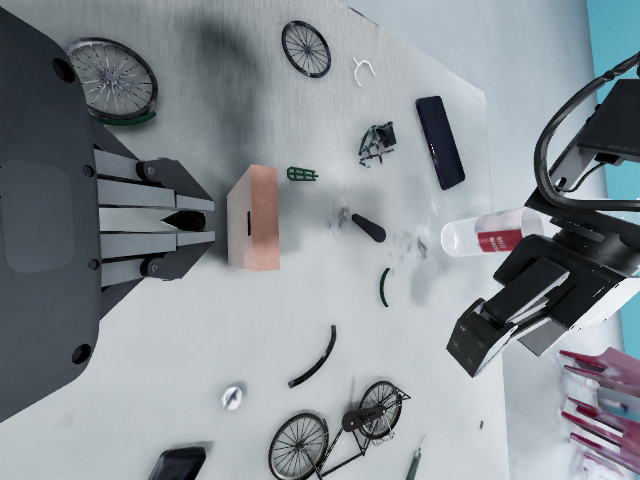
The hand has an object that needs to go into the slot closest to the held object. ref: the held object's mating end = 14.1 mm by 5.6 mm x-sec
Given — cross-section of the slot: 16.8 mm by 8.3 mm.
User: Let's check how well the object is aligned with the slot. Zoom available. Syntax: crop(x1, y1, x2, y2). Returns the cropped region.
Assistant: crop(140, 160, 300, 320)
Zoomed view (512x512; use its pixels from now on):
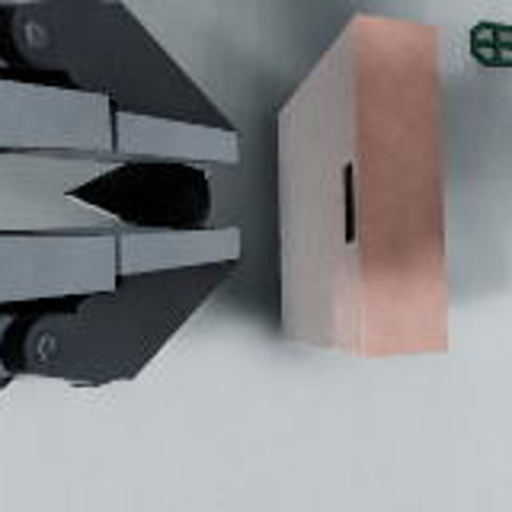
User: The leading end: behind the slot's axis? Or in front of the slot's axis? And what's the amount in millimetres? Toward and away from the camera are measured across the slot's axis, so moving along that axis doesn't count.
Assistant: Unclear from this view: somewhere between 6.0 mm in front and 6.0 mm behind. A closer look or another angle would help.
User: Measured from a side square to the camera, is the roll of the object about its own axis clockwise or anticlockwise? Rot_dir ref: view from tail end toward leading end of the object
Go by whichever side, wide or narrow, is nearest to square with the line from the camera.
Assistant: Anticlockwise
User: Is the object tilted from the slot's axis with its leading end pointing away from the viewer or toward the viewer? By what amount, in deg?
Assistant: Toward, 14 degrees
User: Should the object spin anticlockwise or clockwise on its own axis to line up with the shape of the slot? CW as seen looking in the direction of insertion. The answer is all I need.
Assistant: Clockwise
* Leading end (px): (211, 198)
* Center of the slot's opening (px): (349, 202)
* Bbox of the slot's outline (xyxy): [343, 161, 354, 243]
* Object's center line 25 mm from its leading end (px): (70, 193)
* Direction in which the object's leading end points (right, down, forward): [0.96, 0.01, 0.27]
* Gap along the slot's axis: 26.5 mm
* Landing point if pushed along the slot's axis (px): (345, 201)
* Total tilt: 14 degrees
